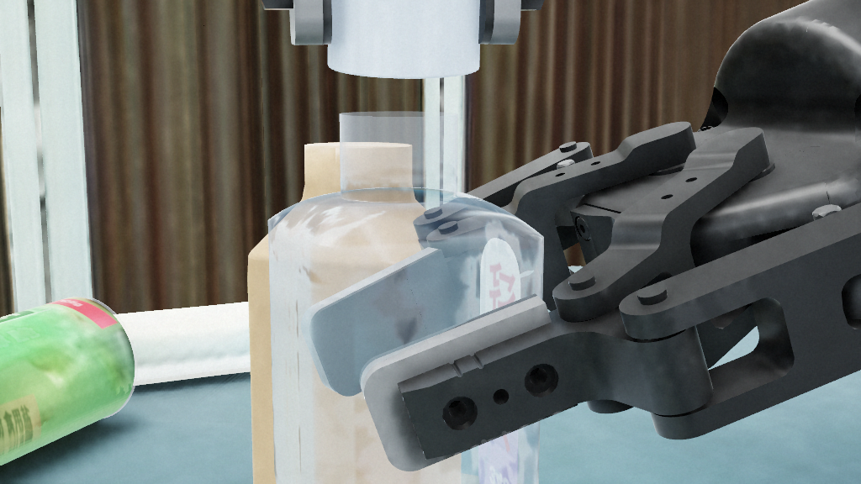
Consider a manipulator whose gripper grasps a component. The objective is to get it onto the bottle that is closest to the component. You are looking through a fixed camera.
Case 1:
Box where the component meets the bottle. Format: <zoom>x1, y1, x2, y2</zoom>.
<zoom>200, 0, 570, 370</zoom>
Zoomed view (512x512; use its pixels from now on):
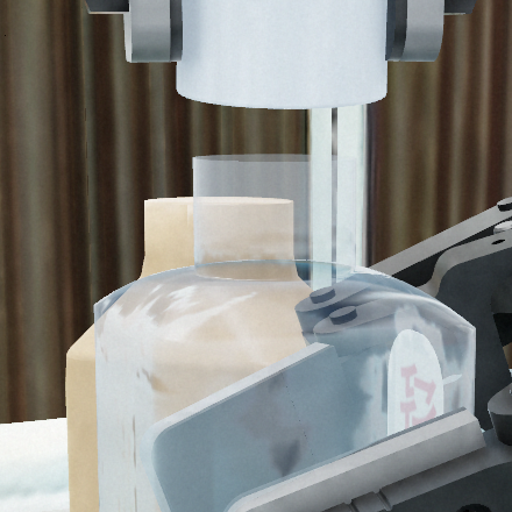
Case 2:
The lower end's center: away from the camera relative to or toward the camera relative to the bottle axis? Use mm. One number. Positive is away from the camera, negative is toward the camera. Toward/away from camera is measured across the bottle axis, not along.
-8.1
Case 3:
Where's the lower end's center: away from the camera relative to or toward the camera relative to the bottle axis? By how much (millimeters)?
toward, 8.1 mm
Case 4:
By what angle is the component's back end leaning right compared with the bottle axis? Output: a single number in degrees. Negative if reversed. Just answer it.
1
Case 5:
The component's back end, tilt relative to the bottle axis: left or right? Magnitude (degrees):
right, 1°
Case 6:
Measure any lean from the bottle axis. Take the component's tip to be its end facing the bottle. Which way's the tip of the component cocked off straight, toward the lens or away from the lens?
Away
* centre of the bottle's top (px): x=274, y=268
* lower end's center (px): x=281, y=93
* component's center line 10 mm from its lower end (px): x=282, y=20
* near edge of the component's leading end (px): x=281, y=109
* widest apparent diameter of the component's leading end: 209 px
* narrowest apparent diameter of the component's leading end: 31 px
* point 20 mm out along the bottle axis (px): x=273, y=133
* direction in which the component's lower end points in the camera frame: [-0.02, 0.95, 0.31]
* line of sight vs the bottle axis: 83°
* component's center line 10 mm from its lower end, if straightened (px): x=281, y=20
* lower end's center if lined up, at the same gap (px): x=273, y=93
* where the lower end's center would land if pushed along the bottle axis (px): x=282, y=275
